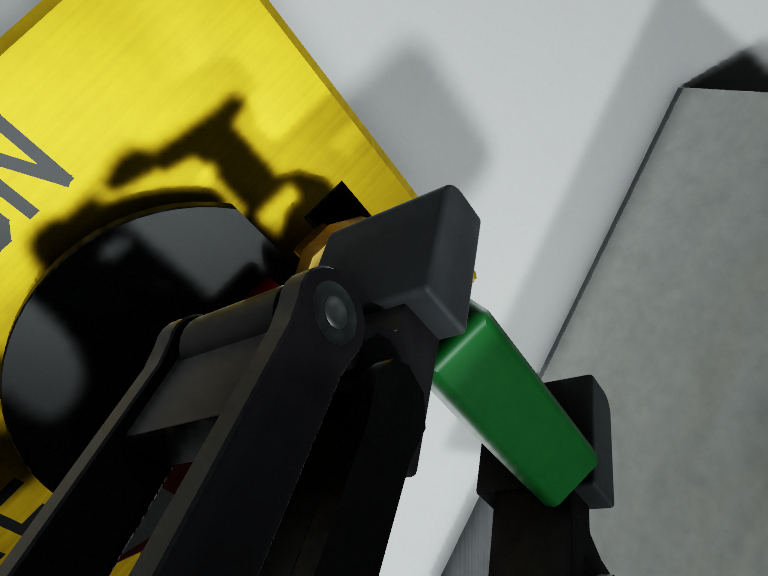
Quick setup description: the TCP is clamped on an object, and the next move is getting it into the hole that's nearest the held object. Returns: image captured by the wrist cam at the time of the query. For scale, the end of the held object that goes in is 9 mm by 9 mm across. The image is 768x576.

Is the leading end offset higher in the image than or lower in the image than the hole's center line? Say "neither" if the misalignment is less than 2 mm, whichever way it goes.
Lower

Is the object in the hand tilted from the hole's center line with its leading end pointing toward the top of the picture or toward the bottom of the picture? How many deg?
1 degree up

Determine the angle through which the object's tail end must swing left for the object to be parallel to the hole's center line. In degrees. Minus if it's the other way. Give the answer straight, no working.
-1

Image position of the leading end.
(316, 246)

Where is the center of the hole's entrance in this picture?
(339, 217)

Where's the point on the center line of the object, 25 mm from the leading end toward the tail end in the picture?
(360, 283)

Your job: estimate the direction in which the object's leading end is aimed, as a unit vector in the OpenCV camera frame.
[-0.42, -0.33, 0.84]

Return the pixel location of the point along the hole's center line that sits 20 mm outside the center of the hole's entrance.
(376, 240)

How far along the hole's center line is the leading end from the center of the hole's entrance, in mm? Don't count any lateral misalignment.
1.0 mm

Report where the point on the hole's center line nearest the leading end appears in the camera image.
(340, 218)

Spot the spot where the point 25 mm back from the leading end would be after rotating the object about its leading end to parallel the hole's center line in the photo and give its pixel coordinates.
(361, 282)

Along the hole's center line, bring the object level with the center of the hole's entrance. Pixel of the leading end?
(315, 245)
